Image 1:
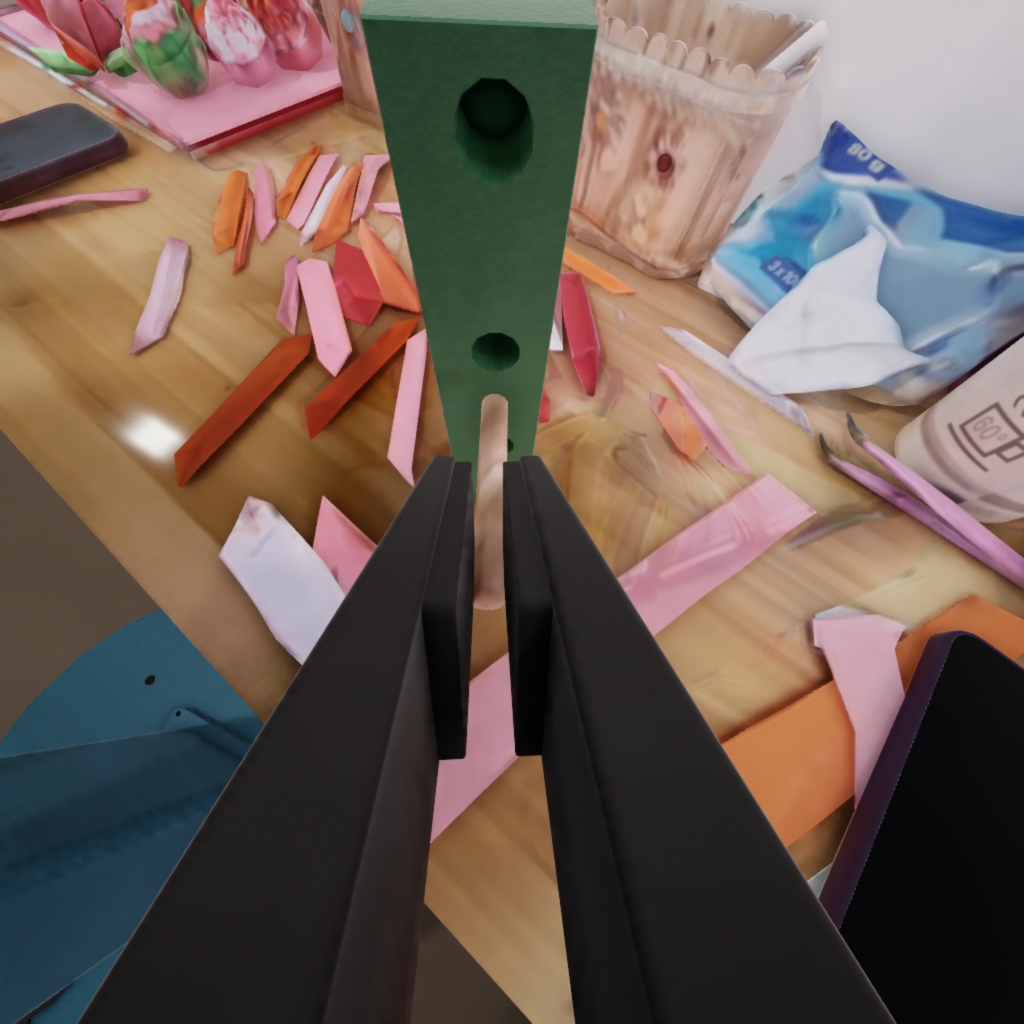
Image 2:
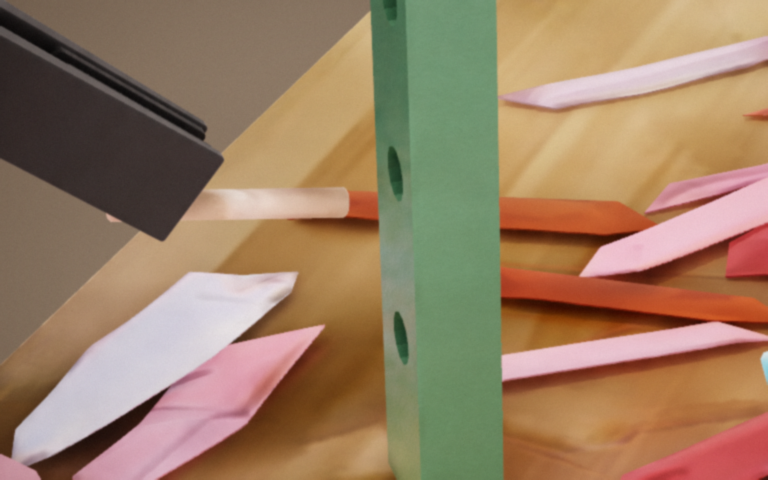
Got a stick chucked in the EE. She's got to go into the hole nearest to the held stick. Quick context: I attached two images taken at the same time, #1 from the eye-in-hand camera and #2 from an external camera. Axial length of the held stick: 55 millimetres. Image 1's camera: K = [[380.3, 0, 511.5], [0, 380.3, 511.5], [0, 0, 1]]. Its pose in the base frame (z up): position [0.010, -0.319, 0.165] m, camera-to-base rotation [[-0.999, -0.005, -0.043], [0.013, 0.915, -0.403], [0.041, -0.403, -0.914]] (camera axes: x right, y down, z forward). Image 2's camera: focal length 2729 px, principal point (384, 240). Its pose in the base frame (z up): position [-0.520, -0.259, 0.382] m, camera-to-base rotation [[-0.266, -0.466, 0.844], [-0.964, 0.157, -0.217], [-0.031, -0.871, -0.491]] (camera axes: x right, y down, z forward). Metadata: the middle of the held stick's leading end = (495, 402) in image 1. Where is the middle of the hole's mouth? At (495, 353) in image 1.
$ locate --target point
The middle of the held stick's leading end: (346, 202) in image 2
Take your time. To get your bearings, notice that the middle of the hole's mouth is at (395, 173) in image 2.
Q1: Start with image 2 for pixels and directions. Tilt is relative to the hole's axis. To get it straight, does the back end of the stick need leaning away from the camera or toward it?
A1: Away from the camera
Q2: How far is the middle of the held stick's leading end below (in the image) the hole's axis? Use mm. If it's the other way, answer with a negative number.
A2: 4.7
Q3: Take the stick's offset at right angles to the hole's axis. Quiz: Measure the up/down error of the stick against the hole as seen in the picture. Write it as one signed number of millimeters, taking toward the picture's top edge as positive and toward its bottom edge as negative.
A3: -4.7 mm
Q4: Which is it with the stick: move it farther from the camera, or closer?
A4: Move it closer to the camera, 2.8 mm.
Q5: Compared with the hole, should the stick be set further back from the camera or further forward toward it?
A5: Further forward
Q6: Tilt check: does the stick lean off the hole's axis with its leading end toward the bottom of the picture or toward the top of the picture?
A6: Down
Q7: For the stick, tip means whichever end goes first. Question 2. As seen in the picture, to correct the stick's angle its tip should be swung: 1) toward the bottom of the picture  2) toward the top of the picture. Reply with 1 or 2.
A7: 2
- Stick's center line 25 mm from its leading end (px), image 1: (492, 478)
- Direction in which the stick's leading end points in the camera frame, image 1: [0.00, -0.85, 0.53]
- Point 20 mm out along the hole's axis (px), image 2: (310, 187)
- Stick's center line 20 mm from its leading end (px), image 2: (260, 203)
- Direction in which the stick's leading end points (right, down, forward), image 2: [0.96, -0.02, 0.27]
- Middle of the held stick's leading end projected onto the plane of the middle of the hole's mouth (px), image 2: (395, 194)
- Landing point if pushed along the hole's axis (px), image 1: (495, 368)
